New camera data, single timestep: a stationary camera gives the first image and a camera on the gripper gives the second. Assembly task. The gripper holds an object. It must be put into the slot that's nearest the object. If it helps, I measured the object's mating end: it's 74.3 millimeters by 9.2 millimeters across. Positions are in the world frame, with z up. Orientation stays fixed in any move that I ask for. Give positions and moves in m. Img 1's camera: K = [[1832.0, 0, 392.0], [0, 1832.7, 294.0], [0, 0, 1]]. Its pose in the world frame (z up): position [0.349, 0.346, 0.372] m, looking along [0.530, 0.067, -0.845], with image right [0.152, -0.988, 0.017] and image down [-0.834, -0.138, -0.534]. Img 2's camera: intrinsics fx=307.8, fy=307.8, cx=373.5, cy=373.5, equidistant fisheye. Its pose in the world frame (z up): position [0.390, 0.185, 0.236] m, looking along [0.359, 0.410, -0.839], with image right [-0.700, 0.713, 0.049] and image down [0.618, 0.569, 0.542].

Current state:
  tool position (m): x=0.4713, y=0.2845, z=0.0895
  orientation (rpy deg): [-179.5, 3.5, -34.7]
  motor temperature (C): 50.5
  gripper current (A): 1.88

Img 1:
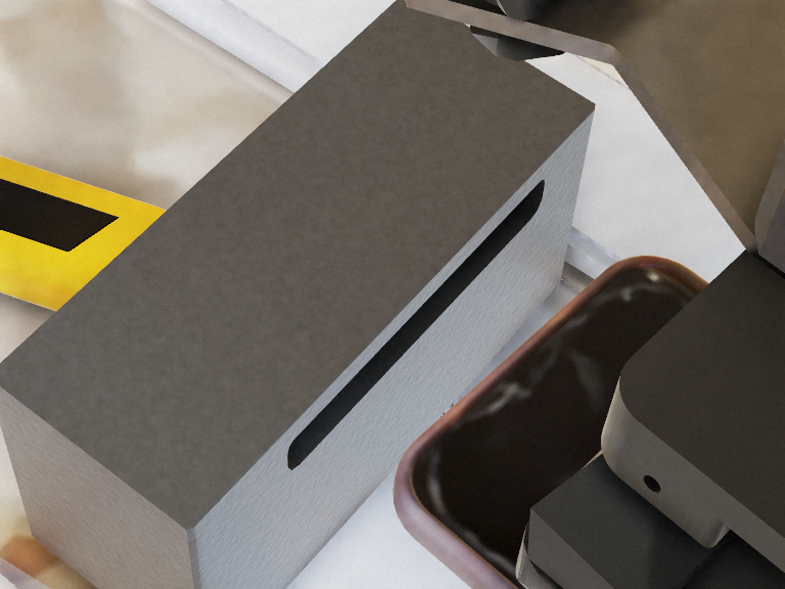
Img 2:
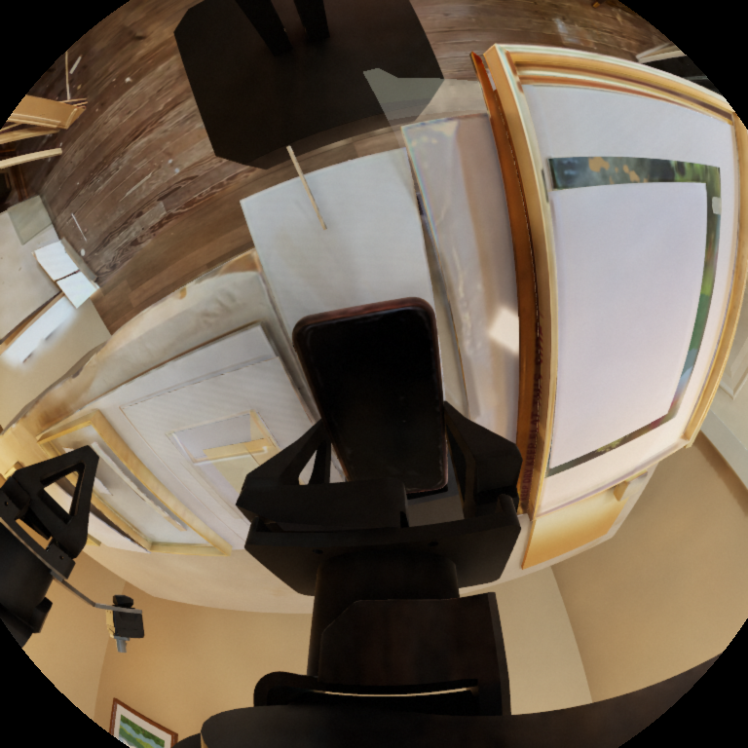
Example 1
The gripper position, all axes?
x=0.4713, y=0.2845, z=0.0895
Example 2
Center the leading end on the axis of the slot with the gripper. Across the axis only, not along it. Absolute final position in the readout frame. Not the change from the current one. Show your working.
Now at x=0.4713, y=0.2845, z=0.0895
Move by x=0.0010, y=-0.0006, z=-0.0087
x: 0.4713 + 0.0010 = 0.4723
y: 0.2845 - 0.0006 = 0.2839
z: 0.0895 - 0.0087 = 0.0808
Final answer: x=0.4723, y=0.2839, z=0.0808
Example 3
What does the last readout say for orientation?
[-179.5, 3.5, -34.7]
